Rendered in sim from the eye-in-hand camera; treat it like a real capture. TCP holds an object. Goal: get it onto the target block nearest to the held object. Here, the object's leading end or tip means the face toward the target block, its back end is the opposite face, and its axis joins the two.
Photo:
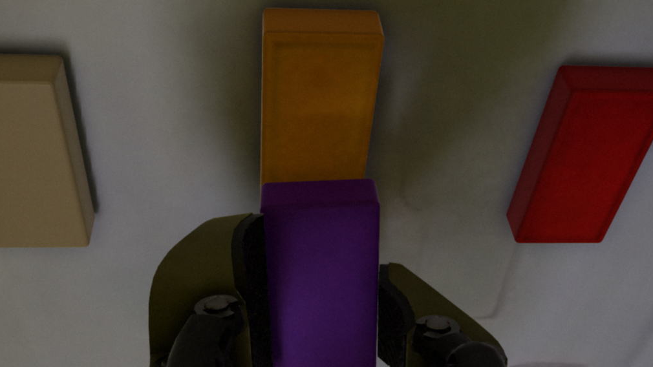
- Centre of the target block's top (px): [313, 174]
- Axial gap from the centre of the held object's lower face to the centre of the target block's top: 19.4 mm
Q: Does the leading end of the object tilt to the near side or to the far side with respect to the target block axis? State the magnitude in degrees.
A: 13° to the far side
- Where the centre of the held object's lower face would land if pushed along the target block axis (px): [315, 221]
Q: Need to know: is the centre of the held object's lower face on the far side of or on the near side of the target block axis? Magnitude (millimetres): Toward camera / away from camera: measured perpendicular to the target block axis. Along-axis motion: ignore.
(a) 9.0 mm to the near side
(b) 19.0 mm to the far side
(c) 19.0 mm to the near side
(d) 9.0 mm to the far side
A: b
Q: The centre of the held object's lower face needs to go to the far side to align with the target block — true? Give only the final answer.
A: No
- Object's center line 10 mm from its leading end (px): [322, 294]
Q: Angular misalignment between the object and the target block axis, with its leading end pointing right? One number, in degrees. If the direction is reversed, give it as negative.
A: 0
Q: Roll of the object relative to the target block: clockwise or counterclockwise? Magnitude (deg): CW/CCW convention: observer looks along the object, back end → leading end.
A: 4° counterclockwise
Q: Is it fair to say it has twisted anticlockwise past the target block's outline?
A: Yes
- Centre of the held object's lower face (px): [320, 271]
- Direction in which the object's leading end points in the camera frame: [-0.06, -0.51, 0.86]
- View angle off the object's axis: 38°
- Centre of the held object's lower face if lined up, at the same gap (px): [318, 224]
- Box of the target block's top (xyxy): [258, 32, 386, 278]
